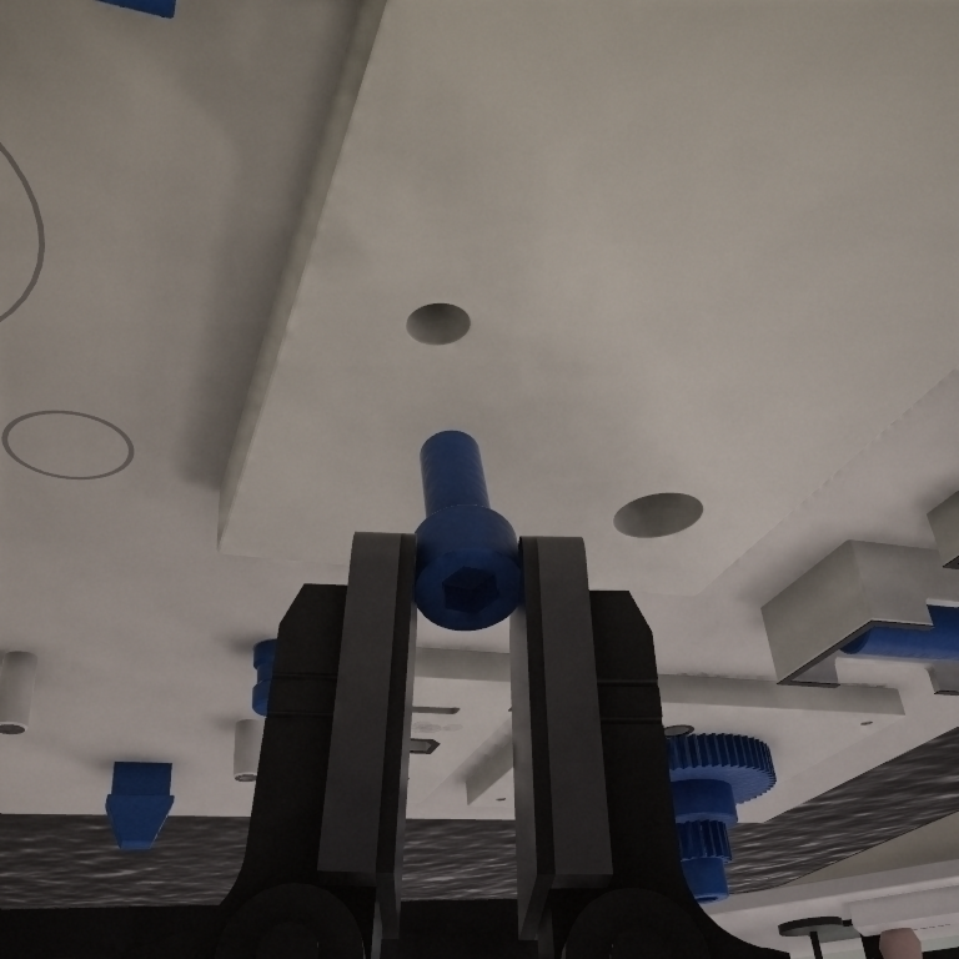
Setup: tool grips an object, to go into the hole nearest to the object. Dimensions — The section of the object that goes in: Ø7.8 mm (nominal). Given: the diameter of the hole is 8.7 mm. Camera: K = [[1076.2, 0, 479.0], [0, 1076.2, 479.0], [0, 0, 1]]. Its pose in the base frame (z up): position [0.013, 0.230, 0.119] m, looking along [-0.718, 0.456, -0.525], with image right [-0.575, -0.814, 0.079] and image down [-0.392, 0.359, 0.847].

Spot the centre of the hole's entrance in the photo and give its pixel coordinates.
(438, 325)
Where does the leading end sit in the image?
(449, 453)
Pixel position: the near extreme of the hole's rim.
(436, 304)
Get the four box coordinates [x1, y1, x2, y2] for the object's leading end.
[419, 428, 479, 478]
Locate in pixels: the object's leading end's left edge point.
(419, 456)
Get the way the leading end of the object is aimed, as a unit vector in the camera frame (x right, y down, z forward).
[-0.10, -0.58, 0.81]
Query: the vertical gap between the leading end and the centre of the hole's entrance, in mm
23 mm
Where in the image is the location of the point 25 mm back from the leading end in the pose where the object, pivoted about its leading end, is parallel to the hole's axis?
(463, 632)
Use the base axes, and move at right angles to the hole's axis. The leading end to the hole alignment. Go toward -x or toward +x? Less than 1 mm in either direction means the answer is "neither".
-x
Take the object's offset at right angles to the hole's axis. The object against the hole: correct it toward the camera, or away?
away
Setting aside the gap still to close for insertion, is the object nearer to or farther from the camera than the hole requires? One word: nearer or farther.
nearer
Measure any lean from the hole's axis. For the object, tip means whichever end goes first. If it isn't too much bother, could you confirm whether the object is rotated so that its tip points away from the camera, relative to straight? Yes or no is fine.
Yes
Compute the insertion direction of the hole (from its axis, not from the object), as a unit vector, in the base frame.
[0.00, 0.00, -1.00]
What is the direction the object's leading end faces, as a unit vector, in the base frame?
[-0.29, 0.25, -0.92]
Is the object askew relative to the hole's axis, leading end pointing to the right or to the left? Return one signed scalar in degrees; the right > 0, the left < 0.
-2
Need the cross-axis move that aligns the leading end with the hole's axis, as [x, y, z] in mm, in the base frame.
[-1.3, 1.1, 0.0]
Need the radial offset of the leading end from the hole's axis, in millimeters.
2 mm
